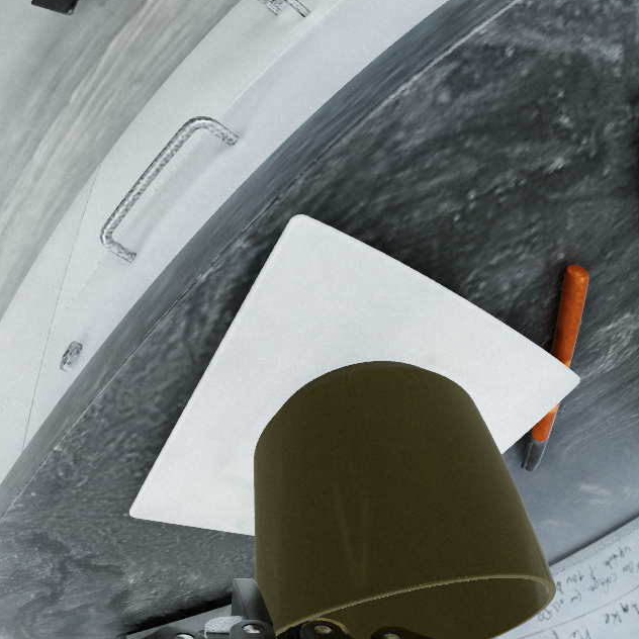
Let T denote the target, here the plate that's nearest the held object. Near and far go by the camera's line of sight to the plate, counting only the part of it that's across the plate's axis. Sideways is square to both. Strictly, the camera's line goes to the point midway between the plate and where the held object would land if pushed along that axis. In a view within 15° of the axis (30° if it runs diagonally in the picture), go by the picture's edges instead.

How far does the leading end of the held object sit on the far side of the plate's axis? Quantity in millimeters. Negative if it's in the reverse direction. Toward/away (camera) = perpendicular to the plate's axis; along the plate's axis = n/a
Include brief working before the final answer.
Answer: Leading end at (362, 427), plate at (365, 442)
Gap along the axis ≈ 11.2 mm
Pushed straight in, it lands at (356, 408)
Its miss has a component of 35.3 px toward the camera
Scale that way ≈ 1.32 px/mm
Offset = 35.3 / 1.32 = 26.7 mm
Answer: -26.7
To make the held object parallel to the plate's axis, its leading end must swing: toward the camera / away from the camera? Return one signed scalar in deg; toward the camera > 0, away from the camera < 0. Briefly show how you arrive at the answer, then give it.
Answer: Leading end at (362, 427)
50 mm back along its center line: (387, 529)
If it were straight, that would be at (395, 526)
The difference has a component of 0.4 px away from the camera
At about 1.15 px/mm, that's 0.4 / 1.15 = 0.3 mm
Its tail end leans asin(0.3 / 50) = 0° that way
Answer: 0
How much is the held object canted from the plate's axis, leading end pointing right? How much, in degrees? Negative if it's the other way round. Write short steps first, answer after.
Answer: Leading end at (362, 427)
50 mm back along its center line: (387, 529)
If it were straight, that would be at (395, 526)
The difference has a component of 7.6 px left
At about 2.58 px/mm, that's 7.6 / 2.58 = 2.9 mm
Its tail end leans asin(2.9 / 50) = 3° that way, so its leading end points right
Answer: 3
